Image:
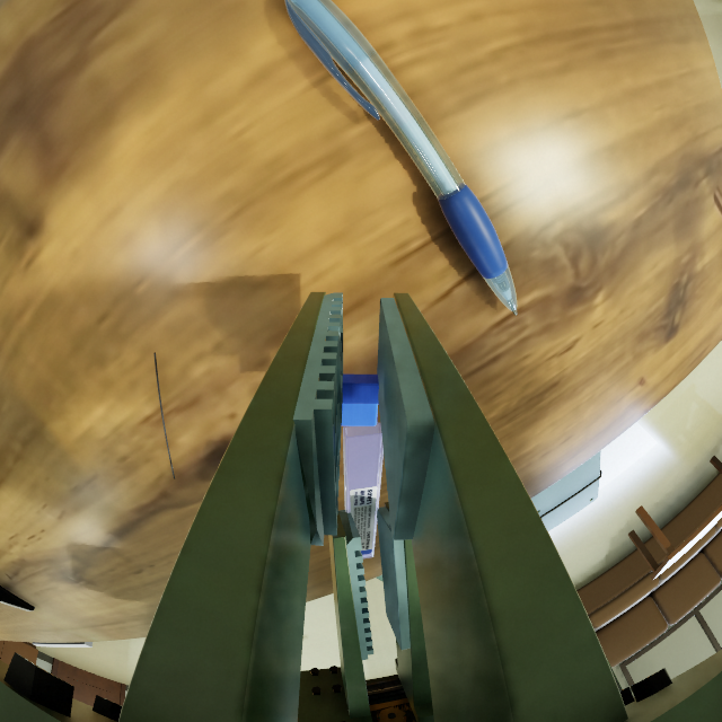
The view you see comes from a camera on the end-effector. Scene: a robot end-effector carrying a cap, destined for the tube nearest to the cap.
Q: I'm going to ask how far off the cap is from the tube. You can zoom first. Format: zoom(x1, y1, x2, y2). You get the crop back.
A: zoom(300, 350, 420, 470)
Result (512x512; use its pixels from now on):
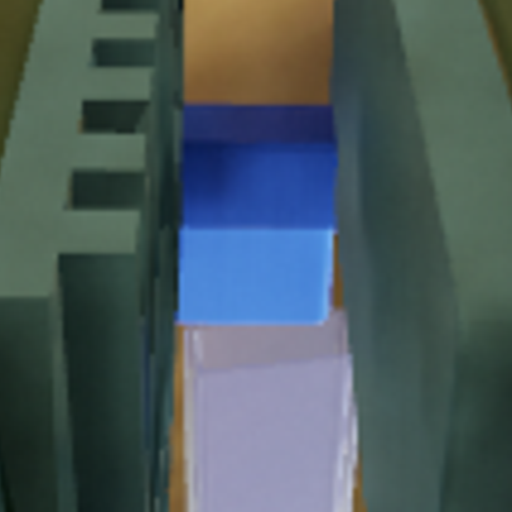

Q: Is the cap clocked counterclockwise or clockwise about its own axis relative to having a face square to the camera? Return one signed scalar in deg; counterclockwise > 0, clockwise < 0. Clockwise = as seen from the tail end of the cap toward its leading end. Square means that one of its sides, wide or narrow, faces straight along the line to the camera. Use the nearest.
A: +1

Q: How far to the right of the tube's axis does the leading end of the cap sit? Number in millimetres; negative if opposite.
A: -1.5

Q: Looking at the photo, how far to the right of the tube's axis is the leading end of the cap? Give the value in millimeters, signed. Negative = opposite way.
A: -1.5

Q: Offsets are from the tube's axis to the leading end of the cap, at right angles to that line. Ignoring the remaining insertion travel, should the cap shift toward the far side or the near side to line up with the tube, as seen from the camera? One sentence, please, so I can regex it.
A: It should shift toward the far side.

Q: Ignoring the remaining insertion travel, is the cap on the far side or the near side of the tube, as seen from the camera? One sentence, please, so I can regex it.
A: It is on the near side.

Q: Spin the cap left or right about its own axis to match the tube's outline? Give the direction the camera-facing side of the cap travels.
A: right

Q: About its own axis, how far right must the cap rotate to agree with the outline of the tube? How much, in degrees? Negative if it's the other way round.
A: +10
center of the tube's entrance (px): (273, 340)
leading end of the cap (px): (247, 308)
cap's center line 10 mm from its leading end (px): (250, 164)
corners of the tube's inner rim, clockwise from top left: (191, 329), (342, 312), (356, 351), (201, 370)
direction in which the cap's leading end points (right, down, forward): [-0.02, 0.89, 0.46]
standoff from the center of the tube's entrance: 4.2 mm
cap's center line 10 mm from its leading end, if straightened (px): (249, 171)
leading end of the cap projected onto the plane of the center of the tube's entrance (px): (247, 359)
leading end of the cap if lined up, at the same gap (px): (274, 289)
